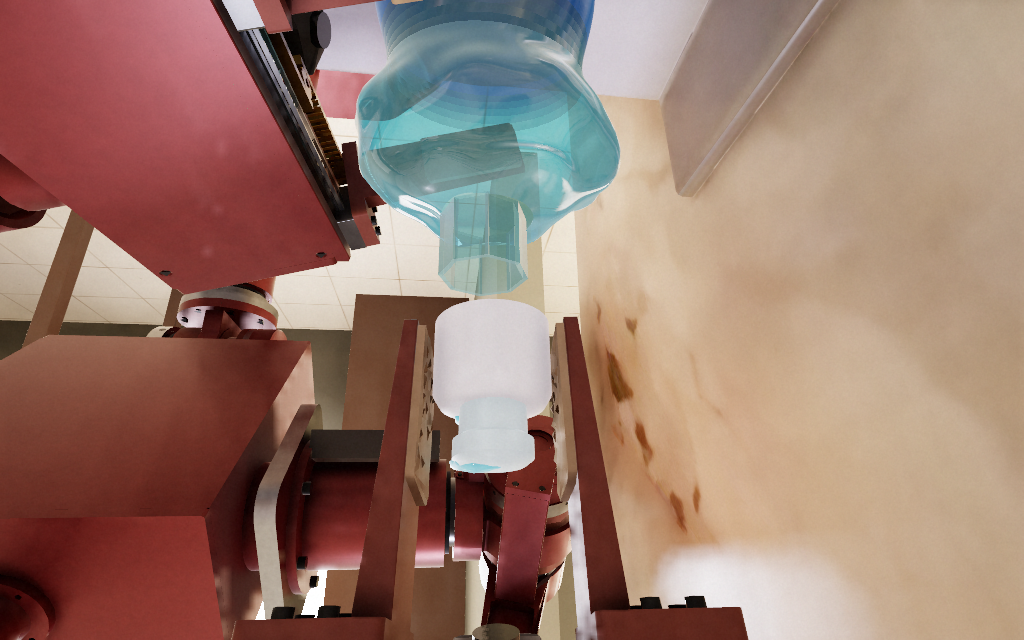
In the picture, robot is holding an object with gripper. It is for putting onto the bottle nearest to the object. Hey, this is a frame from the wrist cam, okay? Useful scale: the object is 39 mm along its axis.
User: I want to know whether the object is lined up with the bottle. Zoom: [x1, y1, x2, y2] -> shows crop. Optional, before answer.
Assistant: [340, 180, 710, 550]
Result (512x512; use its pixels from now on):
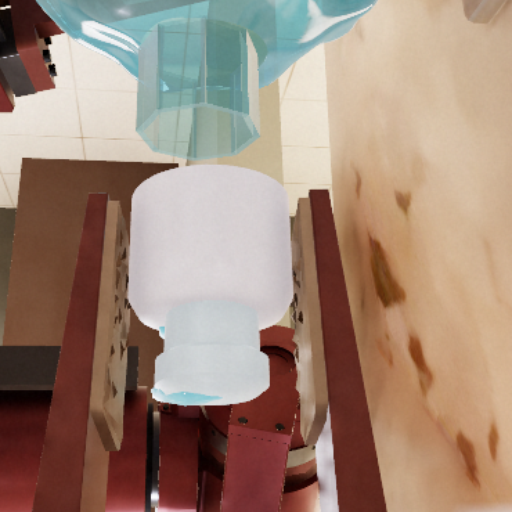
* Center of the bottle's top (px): [198, 133]
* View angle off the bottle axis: 62 deg
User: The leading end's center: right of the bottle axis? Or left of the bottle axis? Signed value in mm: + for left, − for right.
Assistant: -2
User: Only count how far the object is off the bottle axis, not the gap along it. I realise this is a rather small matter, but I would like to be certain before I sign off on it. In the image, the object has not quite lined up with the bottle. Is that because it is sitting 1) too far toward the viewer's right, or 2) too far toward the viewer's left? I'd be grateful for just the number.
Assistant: 1
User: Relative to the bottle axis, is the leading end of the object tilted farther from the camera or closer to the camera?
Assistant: Farther
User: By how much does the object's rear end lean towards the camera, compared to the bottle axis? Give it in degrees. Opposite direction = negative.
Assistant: 4
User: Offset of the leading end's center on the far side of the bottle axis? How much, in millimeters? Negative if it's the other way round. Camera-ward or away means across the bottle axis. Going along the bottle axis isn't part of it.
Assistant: 0
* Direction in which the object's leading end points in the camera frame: [-0.02, -0.88, 0.47]
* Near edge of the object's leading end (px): [211, 164]
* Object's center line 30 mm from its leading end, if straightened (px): [211, 355]
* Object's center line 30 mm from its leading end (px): [211, 352]
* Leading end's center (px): [210, 203]
